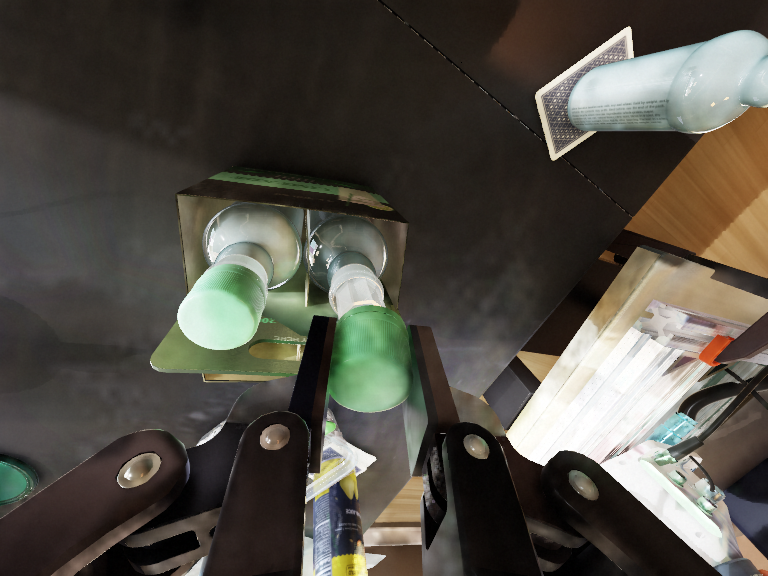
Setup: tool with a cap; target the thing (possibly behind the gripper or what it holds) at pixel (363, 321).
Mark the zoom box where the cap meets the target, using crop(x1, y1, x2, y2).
crop(270, 240, 440, 410)
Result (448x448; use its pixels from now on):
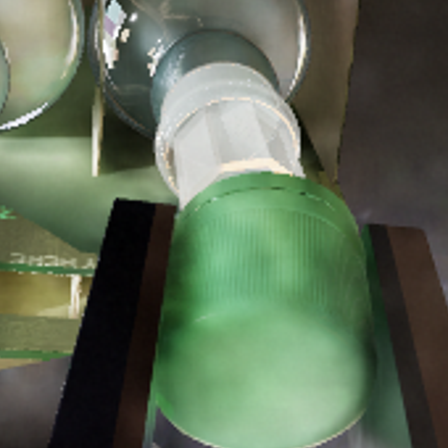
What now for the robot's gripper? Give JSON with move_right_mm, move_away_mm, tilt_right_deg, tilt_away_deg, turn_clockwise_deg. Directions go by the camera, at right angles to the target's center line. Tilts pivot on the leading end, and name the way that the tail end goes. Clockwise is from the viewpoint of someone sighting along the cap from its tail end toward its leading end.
{"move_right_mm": -1.4, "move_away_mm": 4.7, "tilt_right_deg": 11, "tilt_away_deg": -3, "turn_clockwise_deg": 0}
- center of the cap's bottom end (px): (265,246)
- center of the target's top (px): (246,215)
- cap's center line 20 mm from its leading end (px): (264,369)
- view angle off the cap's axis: 41.9 degrees
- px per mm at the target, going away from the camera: 5.4
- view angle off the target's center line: 35.7 degrees
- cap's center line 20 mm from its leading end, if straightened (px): (297,356)
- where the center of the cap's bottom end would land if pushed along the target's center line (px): (249,187)
